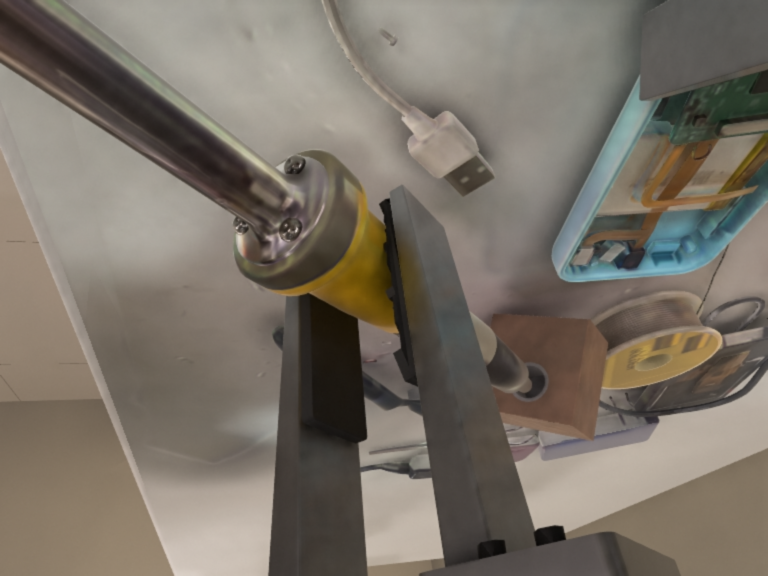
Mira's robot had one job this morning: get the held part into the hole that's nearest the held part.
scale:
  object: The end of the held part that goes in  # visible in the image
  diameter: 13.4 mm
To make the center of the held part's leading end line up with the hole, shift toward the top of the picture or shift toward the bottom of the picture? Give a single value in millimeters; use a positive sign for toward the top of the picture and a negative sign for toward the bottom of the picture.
7.3
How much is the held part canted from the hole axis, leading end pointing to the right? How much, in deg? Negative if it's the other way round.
1
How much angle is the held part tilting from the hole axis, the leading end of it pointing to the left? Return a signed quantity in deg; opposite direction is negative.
-1
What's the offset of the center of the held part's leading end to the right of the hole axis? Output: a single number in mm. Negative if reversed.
4.1
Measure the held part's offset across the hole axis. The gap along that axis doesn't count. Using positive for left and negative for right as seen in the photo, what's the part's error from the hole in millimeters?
-4.1 mm
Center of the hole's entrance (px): (528, 381)
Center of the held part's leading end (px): (524, 385)
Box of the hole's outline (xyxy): [512, 365, 545, 398]
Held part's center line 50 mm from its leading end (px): (464, 342)
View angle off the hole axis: 26 degrees
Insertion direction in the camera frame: [0.56, 0.41, 0.72]
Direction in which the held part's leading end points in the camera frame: [0.57, 0.40, 0.72]
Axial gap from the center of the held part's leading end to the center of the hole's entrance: 17.7 mm
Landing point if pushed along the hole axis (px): (540, 396)
